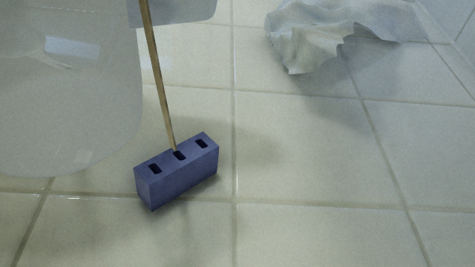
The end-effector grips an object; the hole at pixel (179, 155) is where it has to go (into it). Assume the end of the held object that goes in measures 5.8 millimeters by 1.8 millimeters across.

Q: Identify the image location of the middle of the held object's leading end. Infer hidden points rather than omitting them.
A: (173, 148)
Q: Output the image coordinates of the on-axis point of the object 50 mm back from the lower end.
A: (161, 77)
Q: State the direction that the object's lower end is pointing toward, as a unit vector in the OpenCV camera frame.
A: [-0.03, 0.66, 0.75]
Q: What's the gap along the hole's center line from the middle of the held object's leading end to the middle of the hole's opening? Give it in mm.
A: 12.2 mm
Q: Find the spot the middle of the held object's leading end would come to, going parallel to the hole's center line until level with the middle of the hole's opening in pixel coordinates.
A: (174, 163)
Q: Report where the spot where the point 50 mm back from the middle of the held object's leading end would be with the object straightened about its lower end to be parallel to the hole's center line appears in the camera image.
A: (171, 72)
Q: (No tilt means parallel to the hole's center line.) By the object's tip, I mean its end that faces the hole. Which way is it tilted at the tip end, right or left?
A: right
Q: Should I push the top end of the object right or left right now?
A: Right
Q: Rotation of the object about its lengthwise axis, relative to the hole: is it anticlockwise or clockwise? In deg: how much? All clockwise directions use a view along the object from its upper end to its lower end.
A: Can't tell exactly from this view: probably between 19 deg clockwise and 13 deg anticlockwise. A closer look or another angle would help.
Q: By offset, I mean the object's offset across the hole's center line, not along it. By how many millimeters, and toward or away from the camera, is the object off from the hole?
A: 5.6 mm toward the camera.
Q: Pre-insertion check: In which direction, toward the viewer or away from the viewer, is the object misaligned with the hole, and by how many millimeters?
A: Toward the viewer, 5.6 mm
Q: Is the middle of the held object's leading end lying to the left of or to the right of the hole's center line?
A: Left
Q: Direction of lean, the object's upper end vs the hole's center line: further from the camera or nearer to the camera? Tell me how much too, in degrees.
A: Nearer, 4 deg
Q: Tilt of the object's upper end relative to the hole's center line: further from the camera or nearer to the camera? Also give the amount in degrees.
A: Nearer, 4 deg
